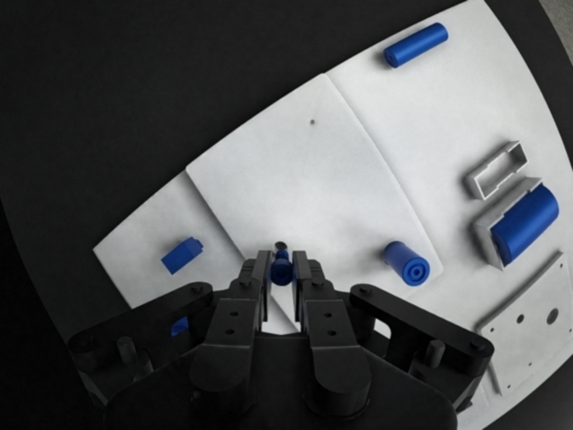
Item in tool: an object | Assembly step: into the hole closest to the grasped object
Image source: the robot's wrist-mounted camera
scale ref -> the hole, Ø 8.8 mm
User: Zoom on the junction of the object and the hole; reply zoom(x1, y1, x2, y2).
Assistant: zoom(210, 200, 310, 300)
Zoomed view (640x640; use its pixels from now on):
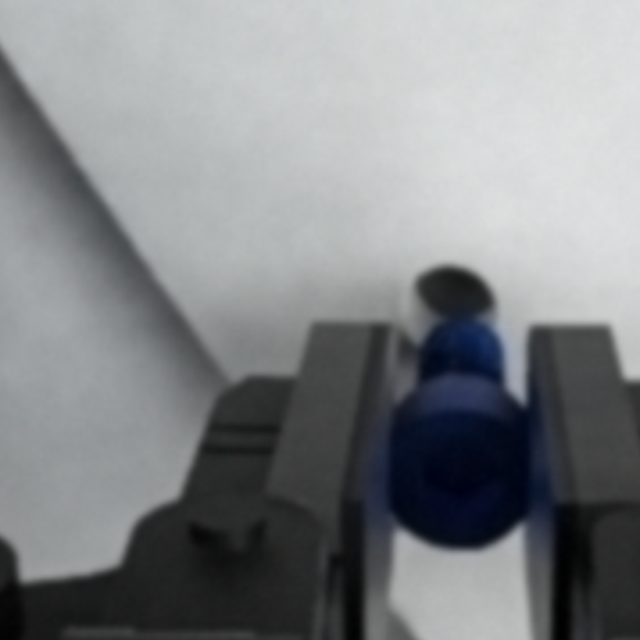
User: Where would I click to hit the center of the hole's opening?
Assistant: (448, 312)
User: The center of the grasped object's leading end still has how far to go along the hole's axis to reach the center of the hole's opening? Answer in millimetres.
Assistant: 3.2 mm
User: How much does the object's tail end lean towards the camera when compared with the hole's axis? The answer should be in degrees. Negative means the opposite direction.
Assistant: -4
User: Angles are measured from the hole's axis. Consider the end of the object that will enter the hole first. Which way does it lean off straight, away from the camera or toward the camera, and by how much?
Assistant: Toward the camera, 4°
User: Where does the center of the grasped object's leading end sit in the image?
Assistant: (461, 357)
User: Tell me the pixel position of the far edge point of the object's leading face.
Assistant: (451, 397)
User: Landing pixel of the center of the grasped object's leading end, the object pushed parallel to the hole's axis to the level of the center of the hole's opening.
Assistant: (464, 348)
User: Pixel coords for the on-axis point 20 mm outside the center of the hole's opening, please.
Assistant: (431, 370)
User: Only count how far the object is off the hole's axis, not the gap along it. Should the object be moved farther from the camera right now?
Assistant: No
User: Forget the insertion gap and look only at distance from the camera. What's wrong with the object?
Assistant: Too far from the camera.
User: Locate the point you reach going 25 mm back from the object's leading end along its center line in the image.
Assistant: (459, 465)
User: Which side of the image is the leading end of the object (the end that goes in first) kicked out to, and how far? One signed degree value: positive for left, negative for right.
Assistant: 4°
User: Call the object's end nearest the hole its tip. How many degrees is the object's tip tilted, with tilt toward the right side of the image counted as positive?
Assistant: -4°
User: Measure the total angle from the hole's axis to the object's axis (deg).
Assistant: 6°
